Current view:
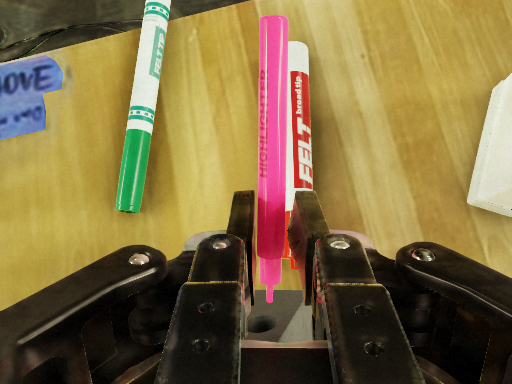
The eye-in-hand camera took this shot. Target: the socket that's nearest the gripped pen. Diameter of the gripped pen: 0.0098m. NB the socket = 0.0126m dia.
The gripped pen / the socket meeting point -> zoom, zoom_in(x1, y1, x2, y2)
zoom_in(150, 204, 330, 384)
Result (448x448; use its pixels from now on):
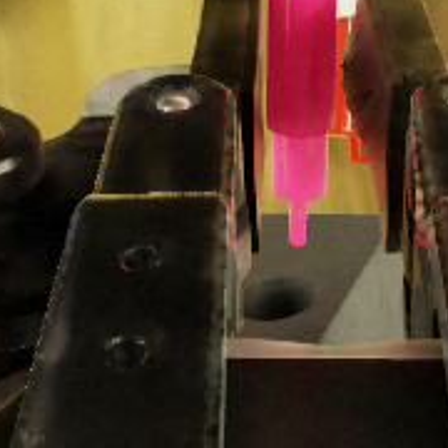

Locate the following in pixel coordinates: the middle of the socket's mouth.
[276, 298]

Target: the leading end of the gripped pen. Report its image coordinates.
[298, 245]

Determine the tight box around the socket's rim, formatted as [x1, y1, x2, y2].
[235, 277, 318, 321]

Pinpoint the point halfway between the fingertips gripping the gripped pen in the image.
[301, 27]

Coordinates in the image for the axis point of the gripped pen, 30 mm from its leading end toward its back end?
[300, 58]

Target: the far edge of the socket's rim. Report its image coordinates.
[273, 278]

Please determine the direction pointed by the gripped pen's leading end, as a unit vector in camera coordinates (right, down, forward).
[0.00, 0.95, 0.30]

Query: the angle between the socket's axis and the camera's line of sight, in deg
62.4 degrees

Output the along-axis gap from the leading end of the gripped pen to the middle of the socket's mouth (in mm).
7.2 mm

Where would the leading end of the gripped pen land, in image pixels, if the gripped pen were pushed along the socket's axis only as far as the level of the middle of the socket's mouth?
[306, 290]

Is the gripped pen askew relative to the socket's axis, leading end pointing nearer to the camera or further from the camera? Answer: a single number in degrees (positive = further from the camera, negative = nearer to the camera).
8.1

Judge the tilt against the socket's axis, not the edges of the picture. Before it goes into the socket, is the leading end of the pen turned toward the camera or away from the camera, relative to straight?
away

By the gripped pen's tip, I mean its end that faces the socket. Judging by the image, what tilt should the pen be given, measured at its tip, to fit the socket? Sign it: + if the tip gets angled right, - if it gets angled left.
9.6°

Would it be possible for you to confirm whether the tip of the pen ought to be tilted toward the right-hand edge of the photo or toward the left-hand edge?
It ought to be tilted toward the right-hand edge.

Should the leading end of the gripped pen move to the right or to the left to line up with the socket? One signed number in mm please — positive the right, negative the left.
-4.6

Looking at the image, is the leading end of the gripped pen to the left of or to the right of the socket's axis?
right

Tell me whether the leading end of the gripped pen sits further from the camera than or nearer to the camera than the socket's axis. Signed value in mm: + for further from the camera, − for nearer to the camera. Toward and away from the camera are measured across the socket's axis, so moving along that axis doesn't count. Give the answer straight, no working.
0.8

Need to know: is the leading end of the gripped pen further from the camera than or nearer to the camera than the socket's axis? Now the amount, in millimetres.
further, 0.8 mm
